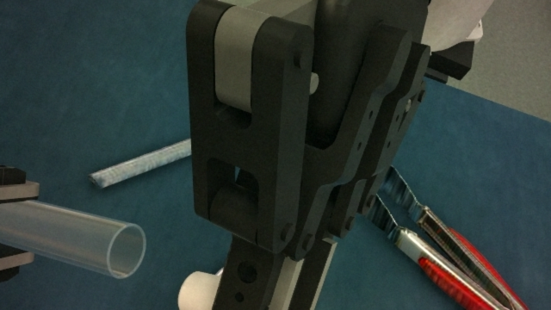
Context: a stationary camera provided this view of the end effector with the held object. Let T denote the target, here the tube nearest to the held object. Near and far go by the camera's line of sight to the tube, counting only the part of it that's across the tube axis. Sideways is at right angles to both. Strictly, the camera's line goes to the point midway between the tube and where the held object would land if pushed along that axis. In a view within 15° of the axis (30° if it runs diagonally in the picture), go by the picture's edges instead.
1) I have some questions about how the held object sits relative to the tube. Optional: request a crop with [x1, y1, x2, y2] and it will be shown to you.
[100, 120, 290, 310]
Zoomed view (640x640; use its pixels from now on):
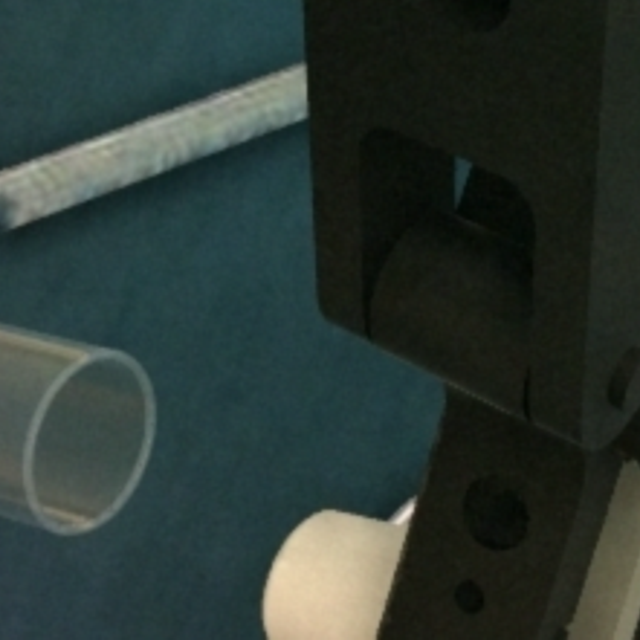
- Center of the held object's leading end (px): (303,578)
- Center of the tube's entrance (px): (95,443)
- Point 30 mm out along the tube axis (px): (315,502)
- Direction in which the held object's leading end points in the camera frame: [-0.88, -0.20, 0.43]
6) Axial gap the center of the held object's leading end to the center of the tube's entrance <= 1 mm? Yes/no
No
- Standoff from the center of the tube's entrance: 29.8 mm
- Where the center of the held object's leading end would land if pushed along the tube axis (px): (86,514)
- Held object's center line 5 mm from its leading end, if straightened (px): (343,590)
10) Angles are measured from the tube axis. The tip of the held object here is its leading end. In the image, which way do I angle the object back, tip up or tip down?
Tip down
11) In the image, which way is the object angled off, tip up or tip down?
Tip up
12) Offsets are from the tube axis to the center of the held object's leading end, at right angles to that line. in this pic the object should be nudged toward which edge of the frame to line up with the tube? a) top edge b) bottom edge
a
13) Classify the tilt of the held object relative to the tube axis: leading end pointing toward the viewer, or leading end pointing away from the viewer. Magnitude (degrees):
Toward, 2°
